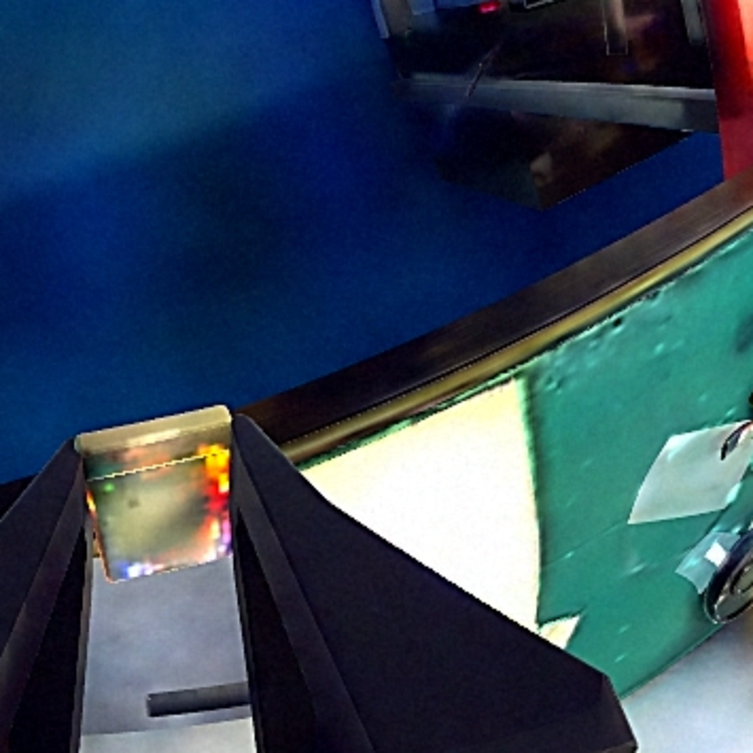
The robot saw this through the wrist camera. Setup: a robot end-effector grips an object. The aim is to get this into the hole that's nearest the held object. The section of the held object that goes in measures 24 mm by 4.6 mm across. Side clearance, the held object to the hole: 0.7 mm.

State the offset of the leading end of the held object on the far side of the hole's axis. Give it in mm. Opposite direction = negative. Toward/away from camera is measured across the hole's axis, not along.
16

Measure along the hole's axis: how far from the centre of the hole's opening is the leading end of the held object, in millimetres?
21 mm

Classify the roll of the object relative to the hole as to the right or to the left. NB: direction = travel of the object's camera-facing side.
Right

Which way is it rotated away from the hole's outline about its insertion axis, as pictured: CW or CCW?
CCW

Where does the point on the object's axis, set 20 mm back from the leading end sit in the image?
[161, 488]

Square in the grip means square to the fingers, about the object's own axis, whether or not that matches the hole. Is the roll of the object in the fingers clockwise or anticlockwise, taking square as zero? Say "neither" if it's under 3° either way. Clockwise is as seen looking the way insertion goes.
Anticlockwise

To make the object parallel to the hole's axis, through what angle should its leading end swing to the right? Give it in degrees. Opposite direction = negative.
0

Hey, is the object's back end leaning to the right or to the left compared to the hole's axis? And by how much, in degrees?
0°

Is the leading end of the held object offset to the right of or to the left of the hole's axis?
Left

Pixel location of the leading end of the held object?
[171, 562]

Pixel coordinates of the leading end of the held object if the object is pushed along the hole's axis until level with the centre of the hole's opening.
[182, 641]

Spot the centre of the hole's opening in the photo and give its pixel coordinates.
[216, 697]

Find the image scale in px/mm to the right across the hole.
5.7

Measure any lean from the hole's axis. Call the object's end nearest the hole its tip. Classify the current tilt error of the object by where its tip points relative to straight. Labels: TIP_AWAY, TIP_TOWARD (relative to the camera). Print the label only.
TIP_AWAY

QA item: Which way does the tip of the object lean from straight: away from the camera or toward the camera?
The tip leans 12° away from the camera.
